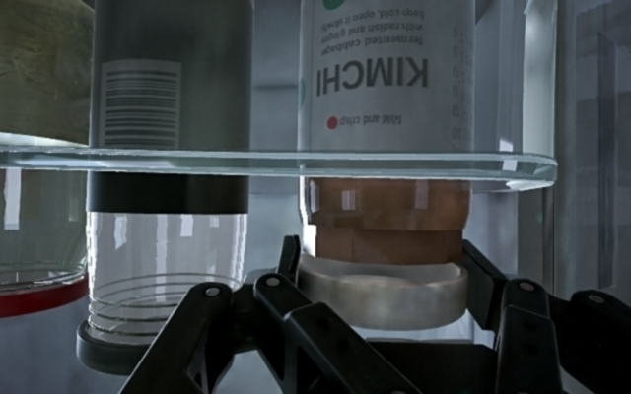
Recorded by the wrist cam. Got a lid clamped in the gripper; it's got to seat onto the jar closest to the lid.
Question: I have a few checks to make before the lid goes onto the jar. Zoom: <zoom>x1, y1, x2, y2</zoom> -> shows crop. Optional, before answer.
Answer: <zoom>300, 124, 570, 394</zoom>
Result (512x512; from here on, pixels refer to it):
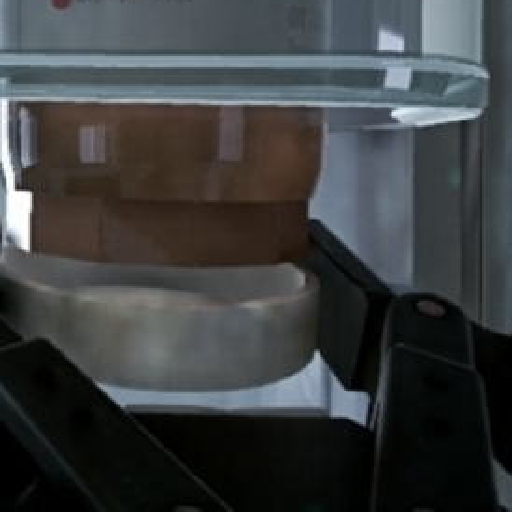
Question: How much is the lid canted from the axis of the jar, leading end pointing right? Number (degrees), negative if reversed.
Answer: +1
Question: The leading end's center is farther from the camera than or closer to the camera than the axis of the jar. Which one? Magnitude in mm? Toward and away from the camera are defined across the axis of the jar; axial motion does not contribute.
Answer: Unclear from this view: somewhere between 4.0 mm closer and 10.0 mm farther. A closer look or another angle would help.
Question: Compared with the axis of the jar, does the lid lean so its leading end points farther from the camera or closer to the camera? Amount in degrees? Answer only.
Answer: Closer, 3°
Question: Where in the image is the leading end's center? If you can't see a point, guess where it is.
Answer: [146, 261]
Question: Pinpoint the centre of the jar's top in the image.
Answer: [150, 243]
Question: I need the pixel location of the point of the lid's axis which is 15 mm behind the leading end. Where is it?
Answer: [144, 325]
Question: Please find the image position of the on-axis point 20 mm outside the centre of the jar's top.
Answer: [149, 330]
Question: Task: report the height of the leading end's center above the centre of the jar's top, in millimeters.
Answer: 4.2 mm
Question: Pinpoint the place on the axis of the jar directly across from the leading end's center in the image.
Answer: [150, 261]
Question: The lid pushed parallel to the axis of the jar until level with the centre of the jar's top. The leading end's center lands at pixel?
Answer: [146, 243]
